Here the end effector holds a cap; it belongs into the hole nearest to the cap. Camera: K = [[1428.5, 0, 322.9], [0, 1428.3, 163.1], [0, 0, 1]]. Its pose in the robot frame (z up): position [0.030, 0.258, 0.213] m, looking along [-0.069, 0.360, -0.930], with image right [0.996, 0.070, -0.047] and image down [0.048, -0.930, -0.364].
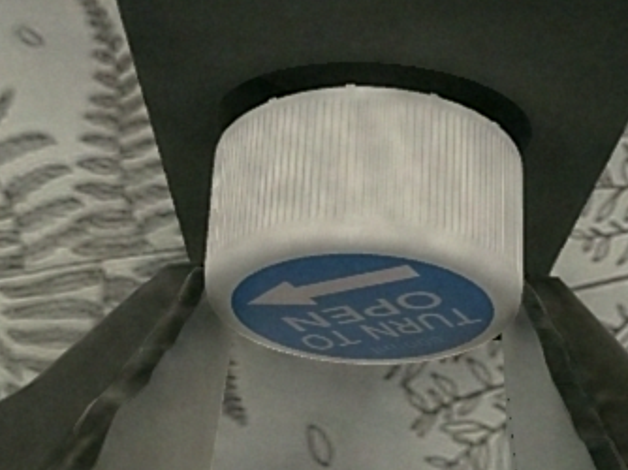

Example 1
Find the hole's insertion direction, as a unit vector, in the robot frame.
[0.00, 1.00, 0.00]

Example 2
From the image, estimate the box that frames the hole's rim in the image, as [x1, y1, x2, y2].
[216, 62, 531, 185]

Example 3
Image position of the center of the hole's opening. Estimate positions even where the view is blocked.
(373, 129)

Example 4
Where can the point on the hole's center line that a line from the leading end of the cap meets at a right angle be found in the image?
(370, 167)

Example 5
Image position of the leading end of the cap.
(368, 165)

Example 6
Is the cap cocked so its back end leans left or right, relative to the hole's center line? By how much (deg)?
right, 1.1°

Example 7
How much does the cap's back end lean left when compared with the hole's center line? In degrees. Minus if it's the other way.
-1.1

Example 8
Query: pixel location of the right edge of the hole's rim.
(530, 139)

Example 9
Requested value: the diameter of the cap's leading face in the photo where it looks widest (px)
305 px

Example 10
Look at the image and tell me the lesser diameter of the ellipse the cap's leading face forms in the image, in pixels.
150 px

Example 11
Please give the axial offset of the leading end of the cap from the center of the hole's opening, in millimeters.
4.0 mm

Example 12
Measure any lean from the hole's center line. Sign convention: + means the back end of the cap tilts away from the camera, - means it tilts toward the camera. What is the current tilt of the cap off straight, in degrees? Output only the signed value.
-8.2

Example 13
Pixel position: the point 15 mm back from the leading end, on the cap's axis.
(362, 305)

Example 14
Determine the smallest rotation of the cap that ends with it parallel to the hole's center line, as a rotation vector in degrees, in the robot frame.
[8, 0, -1]

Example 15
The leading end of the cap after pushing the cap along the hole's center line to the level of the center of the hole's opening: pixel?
(370, 128)

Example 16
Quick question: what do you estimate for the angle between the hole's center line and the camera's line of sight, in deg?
67.4°

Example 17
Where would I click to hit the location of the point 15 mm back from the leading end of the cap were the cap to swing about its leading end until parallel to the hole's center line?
(358, 313)

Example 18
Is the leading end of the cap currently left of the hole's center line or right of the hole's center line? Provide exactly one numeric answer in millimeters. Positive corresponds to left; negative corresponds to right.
0.3
